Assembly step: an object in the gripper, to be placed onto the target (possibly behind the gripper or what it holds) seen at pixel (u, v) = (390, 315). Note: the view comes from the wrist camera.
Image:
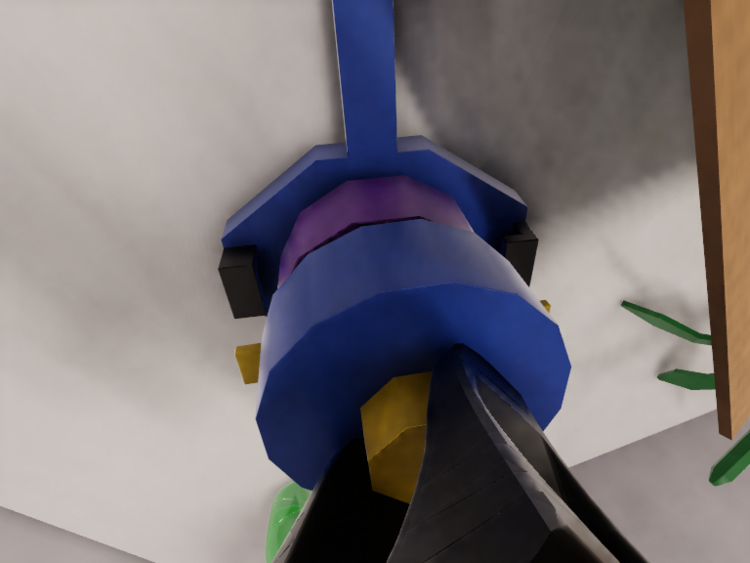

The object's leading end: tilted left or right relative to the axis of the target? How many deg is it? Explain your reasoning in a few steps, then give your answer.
Leading end at (396, 337)
30 mm back along its center line: (422, 426)
If it were straight, that would be at (416, 432)
The difference has a component of 7.7 px right
At about 4.54 px/mm, that's 7.7 / 4.54 = 1.7 mm
Its tail end leans asin(1.7 / 30) = 3° that way, so its leading end points left
Final answer: Left, 3 degrees
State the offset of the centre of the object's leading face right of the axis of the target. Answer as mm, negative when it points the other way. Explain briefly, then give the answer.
Leading end at (396, 337), target at (390, 315)
Gap along the axis ≈ 6.4 mm
Pushed straight on, it lands at (393, 321)
Its miss has a component of 1.3 px right
Scale that way ≈ 3.54 px/mm
Offset = 1.3 / 3.54 = 0.4 mm
Final answer: 0.4
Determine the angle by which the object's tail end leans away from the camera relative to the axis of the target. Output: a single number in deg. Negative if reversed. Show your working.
Leading end at (396, 337)
30 mm back along its center line: (422, 426)
If it were straight, that would be at (416, 432)
The difference has a component of 4.0 px towards the camera
At about 2.64 px/mm, that's 4.0 / 2.64 = 1.5 mm
Its tail end leans asin(1.5 / 30) = 3° that way, so its leading end points away from the camera
Final answer: -3
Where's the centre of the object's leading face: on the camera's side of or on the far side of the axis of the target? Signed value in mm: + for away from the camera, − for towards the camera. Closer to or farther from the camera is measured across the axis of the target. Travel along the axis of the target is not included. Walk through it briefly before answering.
Leading end at (396, 337), target at (390, 315)
Gap along the axis ≈ 6.4 mm
Pushed straight on, it lands at (393, 321)
Its miss has a component of 7.0 px away from the camera
Scale that way ≈ 2.61 px/mm
Offset = 7.0 / 2.61 = 2.7 mm
Final answer: 2.7
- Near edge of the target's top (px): (370, 219)
